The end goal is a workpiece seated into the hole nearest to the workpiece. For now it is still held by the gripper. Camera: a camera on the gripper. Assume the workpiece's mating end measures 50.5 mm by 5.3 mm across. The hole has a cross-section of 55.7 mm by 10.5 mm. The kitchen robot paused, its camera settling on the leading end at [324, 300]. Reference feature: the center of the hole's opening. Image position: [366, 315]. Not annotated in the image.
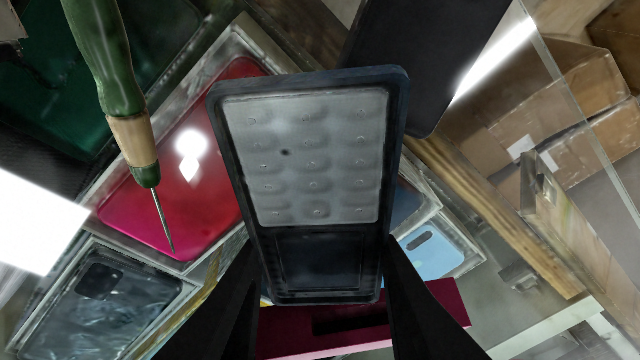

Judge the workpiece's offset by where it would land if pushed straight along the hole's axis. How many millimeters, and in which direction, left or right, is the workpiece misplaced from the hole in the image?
20.5 mm, left
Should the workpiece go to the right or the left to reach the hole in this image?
The right
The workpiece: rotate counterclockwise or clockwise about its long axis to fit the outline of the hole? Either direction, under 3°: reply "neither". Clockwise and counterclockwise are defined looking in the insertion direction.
counterclockwise
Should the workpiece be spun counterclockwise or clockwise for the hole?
Counterclockwise
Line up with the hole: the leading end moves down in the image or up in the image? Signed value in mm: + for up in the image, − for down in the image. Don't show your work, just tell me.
-5.3
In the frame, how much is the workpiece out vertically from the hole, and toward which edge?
5.3 mm, toward the top edge
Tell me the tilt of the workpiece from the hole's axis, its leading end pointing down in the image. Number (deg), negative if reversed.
13.2
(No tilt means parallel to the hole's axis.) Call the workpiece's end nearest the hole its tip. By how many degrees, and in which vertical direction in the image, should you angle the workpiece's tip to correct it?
13.2° up
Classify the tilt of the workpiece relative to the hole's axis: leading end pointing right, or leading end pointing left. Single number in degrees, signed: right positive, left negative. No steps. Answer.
1.3
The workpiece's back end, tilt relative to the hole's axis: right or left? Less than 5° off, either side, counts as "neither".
neither
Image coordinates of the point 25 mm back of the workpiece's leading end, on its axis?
[321, 272]
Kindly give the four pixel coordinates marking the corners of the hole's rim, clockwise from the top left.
[310, 313], [418, 296], [424, 318], [312, 336]
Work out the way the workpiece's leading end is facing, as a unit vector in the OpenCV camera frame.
[0.06, 0.73, 0.68]
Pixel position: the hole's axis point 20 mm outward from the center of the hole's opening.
[370, 307]
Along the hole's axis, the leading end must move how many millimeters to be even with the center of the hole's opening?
Hard to tell when looking along the axis: roughly 5 to 23 mm. A look from the side would help.
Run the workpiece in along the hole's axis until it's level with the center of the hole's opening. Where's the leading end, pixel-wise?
[325, 305]
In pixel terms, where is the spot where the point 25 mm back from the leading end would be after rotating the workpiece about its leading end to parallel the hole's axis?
[323, 285]
